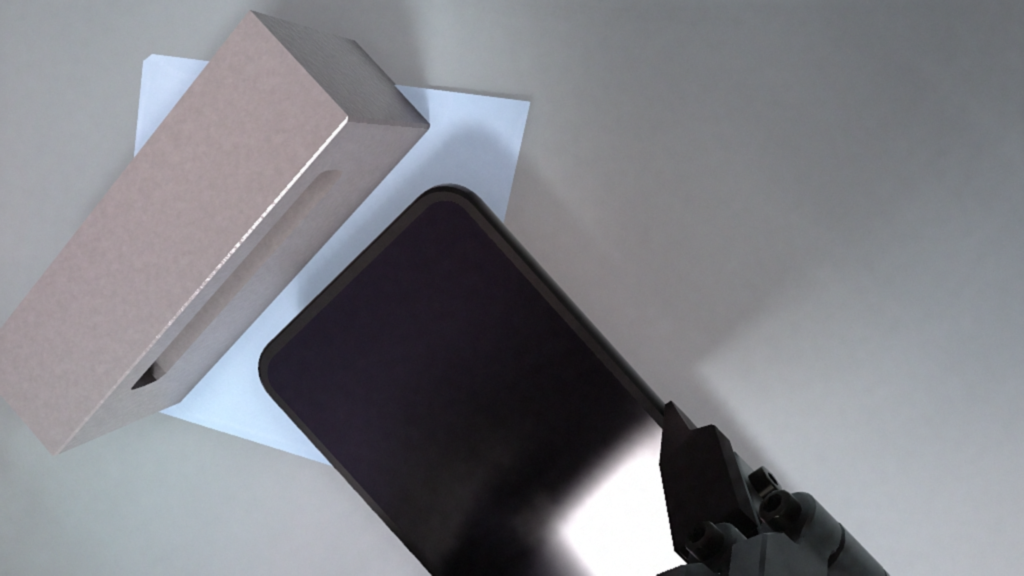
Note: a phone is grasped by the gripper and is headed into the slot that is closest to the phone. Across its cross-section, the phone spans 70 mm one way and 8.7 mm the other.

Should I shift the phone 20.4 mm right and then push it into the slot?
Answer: Not yet. That move goes the wrong way. Tilt the phone's tail end 5° toward the camera, pivoting on its leading end. Move the phone 20.4 mm left. Then guide it straight in.
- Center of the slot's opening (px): x=234, y=283
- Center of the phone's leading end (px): x=344, y=269
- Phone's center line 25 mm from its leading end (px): x=417, y=350
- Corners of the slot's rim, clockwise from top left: x=322, y=170, x=347, y=169, x=160, y=380, x=127, y=392
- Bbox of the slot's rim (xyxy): [127, 169, 347, 392]
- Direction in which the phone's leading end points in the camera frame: [-0.67, -0.74, -0.01]
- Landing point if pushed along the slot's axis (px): x=304, y=226
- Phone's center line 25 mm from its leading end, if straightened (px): x=417, y=350
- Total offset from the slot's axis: 20.4 mm
